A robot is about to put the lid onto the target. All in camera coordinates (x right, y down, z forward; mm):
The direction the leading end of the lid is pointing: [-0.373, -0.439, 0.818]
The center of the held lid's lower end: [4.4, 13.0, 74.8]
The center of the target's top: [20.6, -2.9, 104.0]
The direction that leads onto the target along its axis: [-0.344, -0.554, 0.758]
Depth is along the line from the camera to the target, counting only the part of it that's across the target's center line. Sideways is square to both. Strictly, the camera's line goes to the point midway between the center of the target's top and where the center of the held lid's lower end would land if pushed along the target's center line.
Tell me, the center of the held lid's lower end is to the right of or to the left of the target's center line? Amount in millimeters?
Left, 20.2 mm
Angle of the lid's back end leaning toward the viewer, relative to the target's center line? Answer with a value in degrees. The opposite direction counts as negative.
5
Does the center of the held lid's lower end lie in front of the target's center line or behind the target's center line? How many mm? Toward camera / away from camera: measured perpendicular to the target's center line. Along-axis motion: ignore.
In front, 17.8 mm
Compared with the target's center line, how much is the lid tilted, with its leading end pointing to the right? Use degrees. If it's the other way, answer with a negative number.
-6
